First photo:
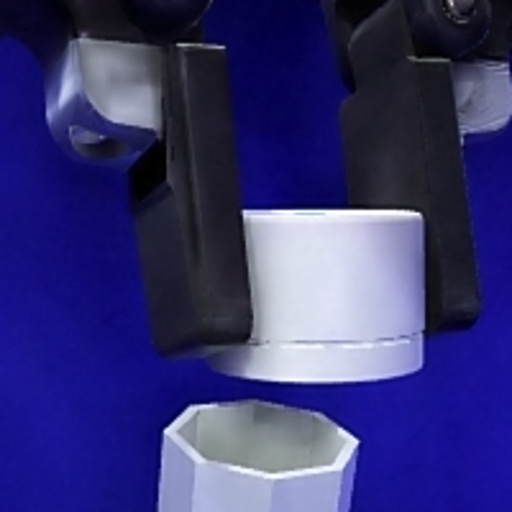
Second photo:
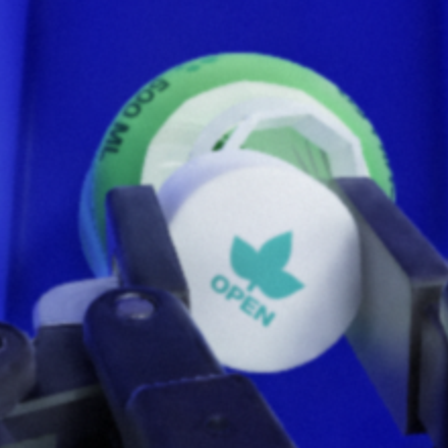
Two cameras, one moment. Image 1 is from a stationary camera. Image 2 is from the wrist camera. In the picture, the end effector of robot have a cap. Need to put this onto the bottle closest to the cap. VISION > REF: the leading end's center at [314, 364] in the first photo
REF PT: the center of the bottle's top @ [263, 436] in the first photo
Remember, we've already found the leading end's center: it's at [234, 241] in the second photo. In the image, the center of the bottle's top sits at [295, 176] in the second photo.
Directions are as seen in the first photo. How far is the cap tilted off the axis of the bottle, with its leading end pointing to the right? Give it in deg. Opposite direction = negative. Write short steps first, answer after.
Leading end at [314, 364]
20 mm back along its center line: [314, 218]
If it were straight, that would be at [331, 222]
The difference has a component of 17.3 px to the left
At about 7.51 px/mm, that's 17.3 / 7.51 = 2.3 mm
Its tail end leans asin(2.3 / 20) = 7° that way, so its leading end points to the right
Answer: 7

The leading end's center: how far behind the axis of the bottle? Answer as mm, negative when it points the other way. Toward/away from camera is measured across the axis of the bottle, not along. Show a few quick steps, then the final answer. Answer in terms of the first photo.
The first photo: leading end at [314, 364], bottle at [263, 436]
The second photo: leading end at [234, 241], bottle at [295, 176]
Let g be the gap along the axis, d the offset away from the first photo's camera, and s the offset to the right in the first photo
s ≈ 5.6 mm
In the first photo it looks 10.5 mm out along the axis: 0.92 g + 0.39 d - 0.01 s = 10.5
In the second photo it looks -12.8 mm out along the axis: 0.22 g - 0.7 d - 0.68 s = -12.8
Solving: g = 5.3 mm, d = 14.5 mm
Answer: 14.5

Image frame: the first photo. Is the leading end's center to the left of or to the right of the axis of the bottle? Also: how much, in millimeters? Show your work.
Leading end at [314, 364], bottle at [263, 436]
Gap along the axis ≈ 5.3 mm
Pushed straight on, it lands at [309, 400]
Its miss has a component of 42.1 px to the right
Scale that way ≈ 7.51 px/mm
Offset = 42.1 / 7.51 = 5.6 mm
Answer: 5.6 mm right

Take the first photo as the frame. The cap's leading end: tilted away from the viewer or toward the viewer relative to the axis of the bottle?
toward
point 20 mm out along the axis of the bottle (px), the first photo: [279, 284]
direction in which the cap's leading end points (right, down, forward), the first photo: [0.00, 0.99, 0.17]
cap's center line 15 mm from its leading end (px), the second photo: [254, 261]
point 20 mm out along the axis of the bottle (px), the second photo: [324, 164]
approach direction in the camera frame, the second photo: [0.04, 0.19, 0.98]
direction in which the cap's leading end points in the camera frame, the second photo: [0.01, -0.02, 1.00]
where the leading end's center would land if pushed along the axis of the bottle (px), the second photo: [229, 242]

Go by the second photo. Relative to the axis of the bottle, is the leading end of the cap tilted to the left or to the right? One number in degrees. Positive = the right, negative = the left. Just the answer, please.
-2
